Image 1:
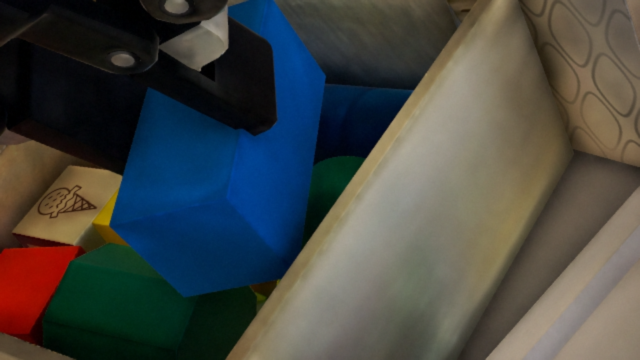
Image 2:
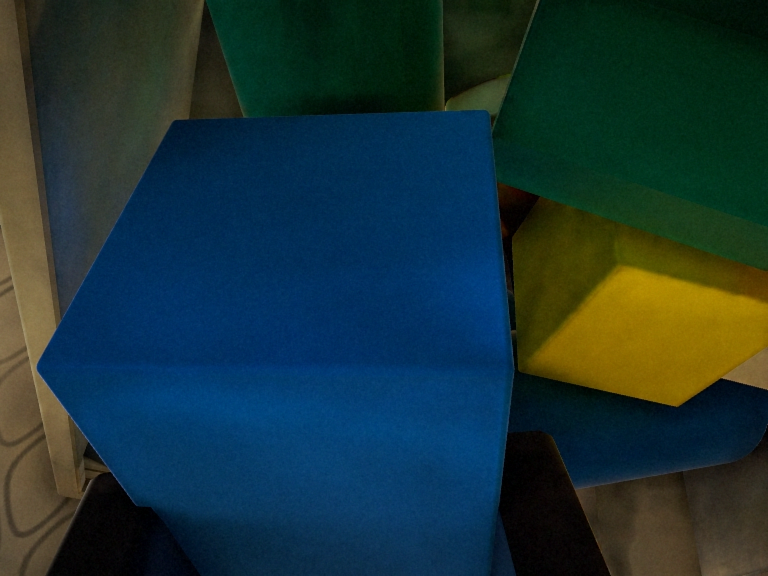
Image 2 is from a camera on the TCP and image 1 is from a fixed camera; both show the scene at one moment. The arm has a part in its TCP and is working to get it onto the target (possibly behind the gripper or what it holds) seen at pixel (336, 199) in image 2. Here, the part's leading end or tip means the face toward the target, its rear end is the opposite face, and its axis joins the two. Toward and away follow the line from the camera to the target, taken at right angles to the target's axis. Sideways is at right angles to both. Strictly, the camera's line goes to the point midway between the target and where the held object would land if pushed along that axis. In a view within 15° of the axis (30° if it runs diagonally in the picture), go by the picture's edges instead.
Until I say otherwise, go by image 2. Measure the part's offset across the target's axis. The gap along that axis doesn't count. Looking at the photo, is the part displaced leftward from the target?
No
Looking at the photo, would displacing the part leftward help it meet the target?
Yes
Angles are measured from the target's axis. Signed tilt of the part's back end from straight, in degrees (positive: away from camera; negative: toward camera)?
-8°
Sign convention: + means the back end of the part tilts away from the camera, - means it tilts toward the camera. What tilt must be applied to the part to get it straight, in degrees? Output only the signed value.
+8
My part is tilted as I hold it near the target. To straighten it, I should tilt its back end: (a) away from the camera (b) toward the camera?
a
